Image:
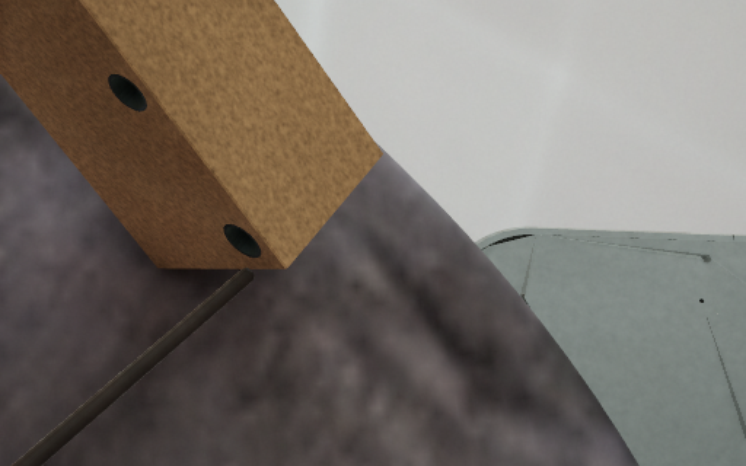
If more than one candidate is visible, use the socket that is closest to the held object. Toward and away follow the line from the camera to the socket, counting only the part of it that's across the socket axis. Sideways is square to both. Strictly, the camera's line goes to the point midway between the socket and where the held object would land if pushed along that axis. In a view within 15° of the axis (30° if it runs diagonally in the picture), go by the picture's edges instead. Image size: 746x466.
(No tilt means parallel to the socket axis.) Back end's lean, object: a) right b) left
b

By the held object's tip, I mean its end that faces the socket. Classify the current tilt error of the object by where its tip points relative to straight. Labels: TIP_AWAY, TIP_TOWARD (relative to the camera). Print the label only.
TIP_TOWARD

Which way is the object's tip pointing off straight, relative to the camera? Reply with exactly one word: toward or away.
toward

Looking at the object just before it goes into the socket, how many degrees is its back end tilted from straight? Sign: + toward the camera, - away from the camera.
-6°

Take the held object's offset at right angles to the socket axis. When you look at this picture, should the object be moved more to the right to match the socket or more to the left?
left

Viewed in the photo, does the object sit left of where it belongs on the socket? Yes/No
No
